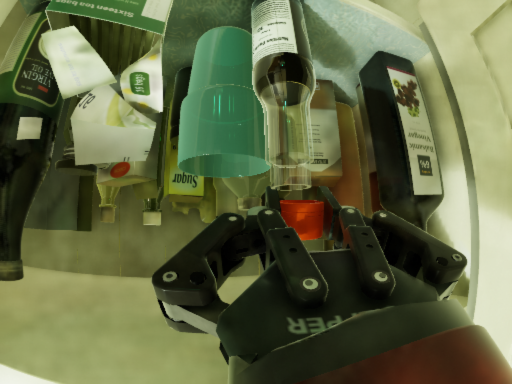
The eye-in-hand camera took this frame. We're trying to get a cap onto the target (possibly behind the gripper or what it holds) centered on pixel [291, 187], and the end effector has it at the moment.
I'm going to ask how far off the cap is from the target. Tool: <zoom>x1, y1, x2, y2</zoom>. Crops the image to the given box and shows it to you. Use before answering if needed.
<zoom>260, 170, 360, 270</zoom>
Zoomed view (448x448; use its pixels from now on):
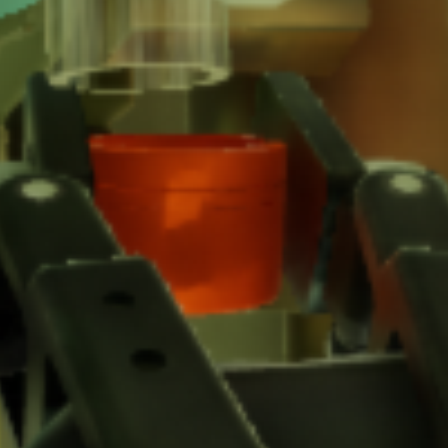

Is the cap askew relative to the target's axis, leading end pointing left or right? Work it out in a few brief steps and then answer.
Leading end at x=178, y=140
20 mm back along its center line: x=175, y=275
If it were straight, that would be at x=182, y=278
The difference has a component of 6.6 px left
At about 6.81 px/mm, that's 6.6 / 6.81 = 1.0 mm
Its rear end leans asin(1.0 / 20) = 3° that way, so its leading end points right
=> right

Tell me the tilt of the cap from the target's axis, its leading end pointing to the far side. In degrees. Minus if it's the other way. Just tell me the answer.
-10

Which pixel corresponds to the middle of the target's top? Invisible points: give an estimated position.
x=139, y=78

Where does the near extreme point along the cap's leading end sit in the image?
x=179, y=149

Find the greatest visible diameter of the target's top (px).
182 px

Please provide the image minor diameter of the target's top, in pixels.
28 px

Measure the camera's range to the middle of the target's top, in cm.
15.5 cm

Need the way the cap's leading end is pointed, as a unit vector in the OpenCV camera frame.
[0.00, -1.00, -0.04]

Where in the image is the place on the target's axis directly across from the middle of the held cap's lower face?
x=141, y=138

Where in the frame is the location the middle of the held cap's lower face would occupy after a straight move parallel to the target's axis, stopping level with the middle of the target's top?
x=175, y=83
